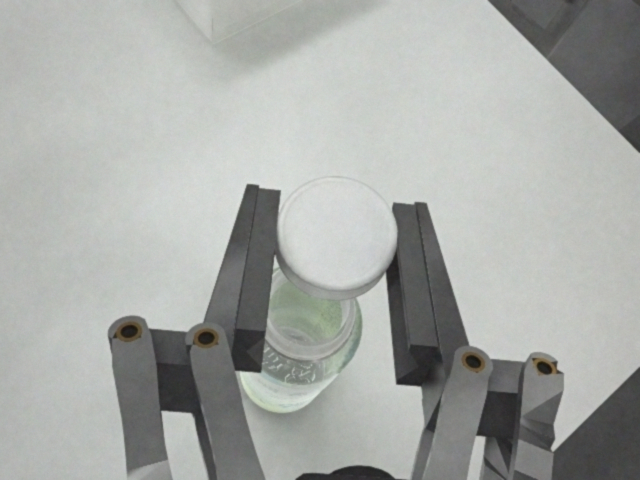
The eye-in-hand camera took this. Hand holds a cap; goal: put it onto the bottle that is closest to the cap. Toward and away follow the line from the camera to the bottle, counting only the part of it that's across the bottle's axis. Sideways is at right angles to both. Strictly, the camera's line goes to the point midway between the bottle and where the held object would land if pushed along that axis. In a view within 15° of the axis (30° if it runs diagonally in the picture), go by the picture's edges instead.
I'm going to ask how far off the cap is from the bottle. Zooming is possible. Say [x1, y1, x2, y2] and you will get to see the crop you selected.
[180, 150, 420, 390]
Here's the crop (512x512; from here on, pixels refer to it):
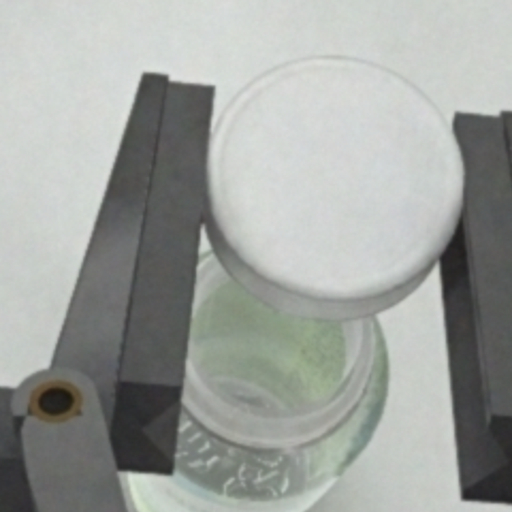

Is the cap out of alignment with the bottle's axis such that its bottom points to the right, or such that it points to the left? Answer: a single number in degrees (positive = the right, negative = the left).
1

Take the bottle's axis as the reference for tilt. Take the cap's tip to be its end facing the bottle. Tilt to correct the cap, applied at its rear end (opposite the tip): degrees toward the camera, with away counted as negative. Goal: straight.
-3°

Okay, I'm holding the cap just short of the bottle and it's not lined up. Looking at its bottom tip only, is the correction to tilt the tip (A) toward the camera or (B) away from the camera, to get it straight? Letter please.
A

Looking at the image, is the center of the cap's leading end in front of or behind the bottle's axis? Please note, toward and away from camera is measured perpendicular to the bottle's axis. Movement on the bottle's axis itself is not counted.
behind
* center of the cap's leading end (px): [326, 199]
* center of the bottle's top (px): [277, 323]
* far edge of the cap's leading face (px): [369, 92]
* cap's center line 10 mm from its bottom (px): [334, 178]
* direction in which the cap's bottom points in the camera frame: [-0.09, 0.33, 0.94]
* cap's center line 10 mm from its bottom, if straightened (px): [336, 175]
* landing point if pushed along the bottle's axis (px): [301, 261]
